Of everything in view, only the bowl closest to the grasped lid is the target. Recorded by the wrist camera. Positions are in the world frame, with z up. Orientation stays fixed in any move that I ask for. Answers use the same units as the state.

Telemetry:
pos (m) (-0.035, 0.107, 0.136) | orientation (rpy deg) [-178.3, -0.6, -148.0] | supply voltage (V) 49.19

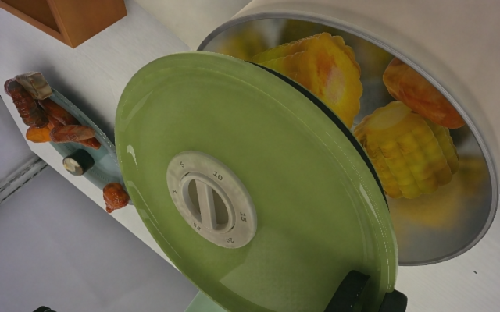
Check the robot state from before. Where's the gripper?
(-0.035, 0.107, 0.136)
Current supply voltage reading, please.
49.19 V
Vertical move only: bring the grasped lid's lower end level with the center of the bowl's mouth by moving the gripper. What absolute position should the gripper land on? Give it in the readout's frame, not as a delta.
(-0.035, 0.107, 0.119)
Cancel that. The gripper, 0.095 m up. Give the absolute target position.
(-0.035, 0.107, 0.231)
